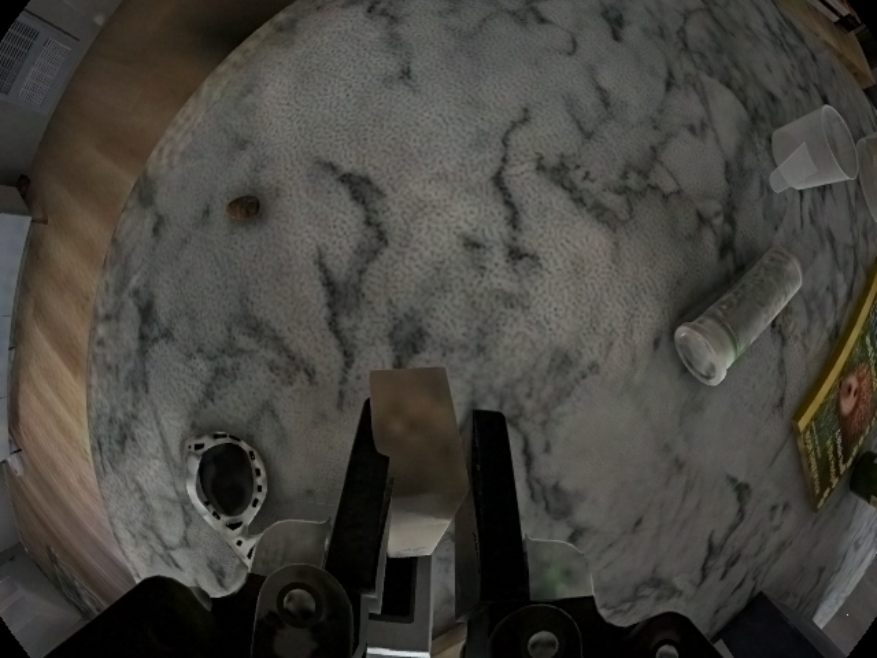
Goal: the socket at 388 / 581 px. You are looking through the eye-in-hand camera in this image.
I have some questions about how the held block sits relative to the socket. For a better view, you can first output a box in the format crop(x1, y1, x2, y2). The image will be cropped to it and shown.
crop(210, 208, 660, 658)
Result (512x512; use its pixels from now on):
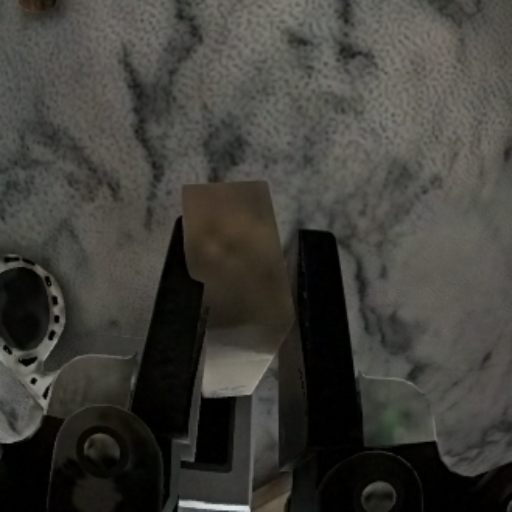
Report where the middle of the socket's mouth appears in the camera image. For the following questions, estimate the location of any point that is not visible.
[203, 424]
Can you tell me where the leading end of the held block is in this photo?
[222, 358]
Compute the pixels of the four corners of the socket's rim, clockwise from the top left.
[182, 386], [231, 389], [226, 464], [173, 459]
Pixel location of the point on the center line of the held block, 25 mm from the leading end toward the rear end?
[221, 339]
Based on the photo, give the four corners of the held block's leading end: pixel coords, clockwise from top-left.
[194, 323], [240, 319], [252, 394], [202, 399]
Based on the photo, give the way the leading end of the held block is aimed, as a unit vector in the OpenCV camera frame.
[-0.08, 0.68, 0.73]
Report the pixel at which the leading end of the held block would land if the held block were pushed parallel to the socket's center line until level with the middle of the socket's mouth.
[225, 375]
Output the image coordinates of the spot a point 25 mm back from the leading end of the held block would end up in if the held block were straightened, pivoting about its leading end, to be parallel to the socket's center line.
[216, 320]
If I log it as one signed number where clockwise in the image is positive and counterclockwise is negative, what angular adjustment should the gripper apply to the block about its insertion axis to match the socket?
10.5°
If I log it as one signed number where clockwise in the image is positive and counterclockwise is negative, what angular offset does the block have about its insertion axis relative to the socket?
-10.5°
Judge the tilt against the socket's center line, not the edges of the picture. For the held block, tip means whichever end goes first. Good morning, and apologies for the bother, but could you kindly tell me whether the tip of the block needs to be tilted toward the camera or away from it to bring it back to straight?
Toward
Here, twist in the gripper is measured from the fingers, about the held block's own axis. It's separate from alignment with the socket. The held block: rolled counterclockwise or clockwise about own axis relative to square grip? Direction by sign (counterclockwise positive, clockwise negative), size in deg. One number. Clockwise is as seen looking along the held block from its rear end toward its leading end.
11.8
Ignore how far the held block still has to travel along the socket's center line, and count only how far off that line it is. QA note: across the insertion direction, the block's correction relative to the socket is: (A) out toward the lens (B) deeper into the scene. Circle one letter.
A
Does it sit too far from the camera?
Yes.
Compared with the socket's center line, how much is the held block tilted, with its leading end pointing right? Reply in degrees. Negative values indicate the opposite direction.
-0.2
